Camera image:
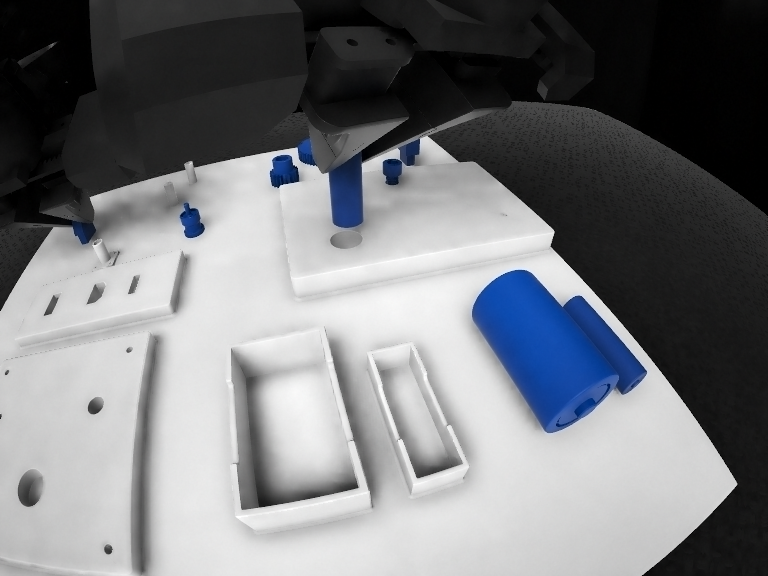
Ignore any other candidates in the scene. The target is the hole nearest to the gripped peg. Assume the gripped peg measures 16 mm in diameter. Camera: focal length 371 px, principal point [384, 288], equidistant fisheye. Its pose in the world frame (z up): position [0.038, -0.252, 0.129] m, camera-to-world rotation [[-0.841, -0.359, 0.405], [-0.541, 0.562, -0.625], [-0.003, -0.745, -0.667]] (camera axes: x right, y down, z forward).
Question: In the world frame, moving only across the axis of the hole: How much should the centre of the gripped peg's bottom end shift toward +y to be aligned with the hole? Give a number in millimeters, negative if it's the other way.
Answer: 2.1
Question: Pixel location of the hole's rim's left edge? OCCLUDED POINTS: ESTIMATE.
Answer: [330, 240]
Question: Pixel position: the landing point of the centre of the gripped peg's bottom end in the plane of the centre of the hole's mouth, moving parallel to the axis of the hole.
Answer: [349, 237]
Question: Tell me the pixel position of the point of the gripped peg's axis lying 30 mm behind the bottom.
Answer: [344, 165]
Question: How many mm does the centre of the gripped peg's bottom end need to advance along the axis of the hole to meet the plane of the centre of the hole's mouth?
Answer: 10.2 mm
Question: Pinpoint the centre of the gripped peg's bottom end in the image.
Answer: [348, 221]
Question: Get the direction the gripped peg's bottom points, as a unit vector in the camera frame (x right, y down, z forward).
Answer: [0.01, 0.79, 0.61]
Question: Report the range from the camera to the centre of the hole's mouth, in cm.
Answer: 19.4 cm
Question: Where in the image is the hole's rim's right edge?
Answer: [362, 237]
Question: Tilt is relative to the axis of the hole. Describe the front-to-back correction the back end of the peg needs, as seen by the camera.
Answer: Leaning toward the camera
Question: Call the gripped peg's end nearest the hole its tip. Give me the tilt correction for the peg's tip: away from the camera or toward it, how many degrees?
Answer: Away from the camera, 4°
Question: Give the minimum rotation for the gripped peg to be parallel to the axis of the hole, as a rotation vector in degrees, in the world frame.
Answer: [-3, -2, 0]
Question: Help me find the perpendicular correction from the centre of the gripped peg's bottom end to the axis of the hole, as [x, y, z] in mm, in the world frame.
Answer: [0.4, 2.1, 0.0]
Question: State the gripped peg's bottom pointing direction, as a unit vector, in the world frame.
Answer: [-0.04, 0.06, -1.00]
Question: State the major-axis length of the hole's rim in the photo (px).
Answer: 32 px
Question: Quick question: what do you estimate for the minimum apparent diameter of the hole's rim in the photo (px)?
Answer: 18 px
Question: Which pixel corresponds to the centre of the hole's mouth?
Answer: [346, 239]
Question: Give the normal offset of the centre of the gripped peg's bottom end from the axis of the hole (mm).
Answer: 2.1 mm
